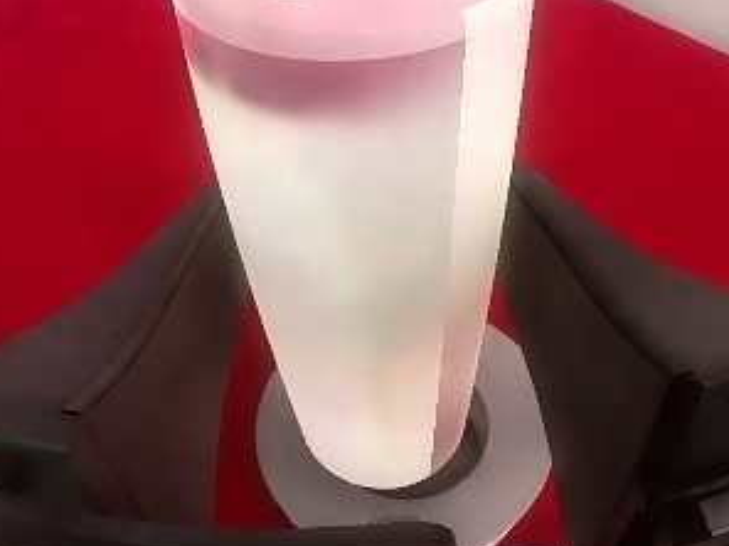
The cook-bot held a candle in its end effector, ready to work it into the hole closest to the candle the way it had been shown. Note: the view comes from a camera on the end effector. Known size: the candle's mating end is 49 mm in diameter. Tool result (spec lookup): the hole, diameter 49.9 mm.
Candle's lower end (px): (382, 417)
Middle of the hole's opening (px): (406, 424)
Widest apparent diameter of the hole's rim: 166 px
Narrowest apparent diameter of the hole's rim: 144 px
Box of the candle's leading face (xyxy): [303, 350, 463, 489]
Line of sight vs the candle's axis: 21.6 degrees
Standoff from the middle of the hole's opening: 0.08 cm
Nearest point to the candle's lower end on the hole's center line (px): (406, 423)
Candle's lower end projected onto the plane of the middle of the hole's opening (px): (382, 417)
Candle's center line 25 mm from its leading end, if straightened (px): (380, 387)

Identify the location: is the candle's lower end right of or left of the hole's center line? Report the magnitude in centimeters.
0.69 cm left

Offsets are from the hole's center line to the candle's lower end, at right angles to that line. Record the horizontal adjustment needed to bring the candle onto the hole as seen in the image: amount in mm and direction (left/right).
6.9 mm right

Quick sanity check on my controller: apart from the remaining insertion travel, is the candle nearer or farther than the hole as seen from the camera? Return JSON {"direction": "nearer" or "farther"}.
{"direction": "farther"}

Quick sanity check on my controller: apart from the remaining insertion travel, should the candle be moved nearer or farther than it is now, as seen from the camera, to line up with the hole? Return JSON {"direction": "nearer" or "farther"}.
{"direction": "nearer"}

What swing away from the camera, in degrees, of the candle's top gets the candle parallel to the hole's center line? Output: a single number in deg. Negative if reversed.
-1.6

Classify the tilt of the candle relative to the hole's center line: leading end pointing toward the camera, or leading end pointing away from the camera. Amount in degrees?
1.6 degrees toward
